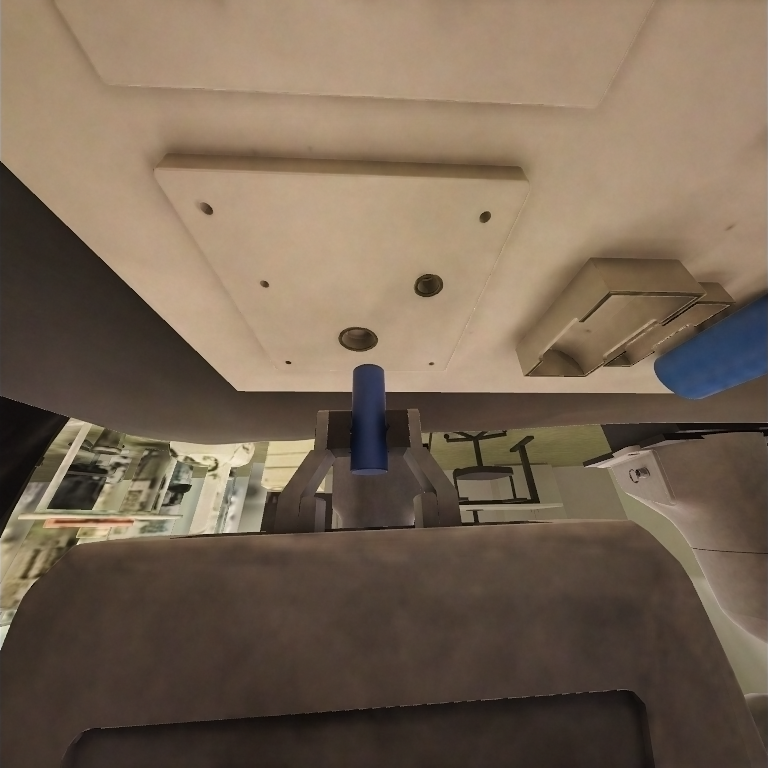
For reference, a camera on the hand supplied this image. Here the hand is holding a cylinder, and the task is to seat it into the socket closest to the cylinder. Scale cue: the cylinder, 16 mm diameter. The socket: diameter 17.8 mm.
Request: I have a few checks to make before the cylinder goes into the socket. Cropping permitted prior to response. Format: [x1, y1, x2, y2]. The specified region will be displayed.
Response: [280, 280, 510, 510]
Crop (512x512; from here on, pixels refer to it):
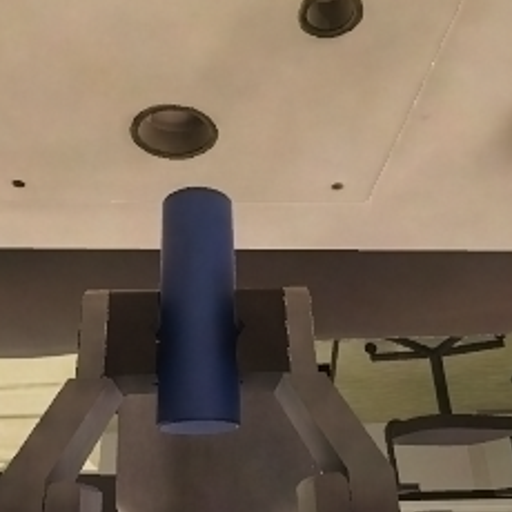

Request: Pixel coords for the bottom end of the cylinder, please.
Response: (197, 204)

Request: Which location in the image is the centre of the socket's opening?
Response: (174, 134)

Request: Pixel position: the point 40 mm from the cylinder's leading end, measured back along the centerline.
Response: (198, 380)

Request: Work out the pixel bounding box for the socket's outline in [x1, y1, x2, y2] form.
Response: [138, 110, 210, 155]

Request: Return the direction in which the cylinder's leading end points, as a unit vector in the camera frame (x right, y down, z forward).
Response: [-0.04, -0.88, 0.47]

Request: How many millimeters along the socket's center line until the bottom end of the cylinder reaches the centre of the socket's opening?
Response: 21 mm

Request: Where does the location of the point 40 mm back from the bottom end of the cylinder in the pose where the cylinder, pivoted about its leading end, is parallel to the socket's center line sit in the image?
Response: (194, 380)

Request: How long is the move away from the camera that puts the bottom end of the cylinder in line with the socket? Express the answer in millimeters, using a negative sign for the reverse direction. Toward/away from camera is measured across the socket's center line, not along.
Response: 2

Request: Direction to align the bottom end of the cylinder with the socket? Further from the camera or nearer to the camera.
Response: further
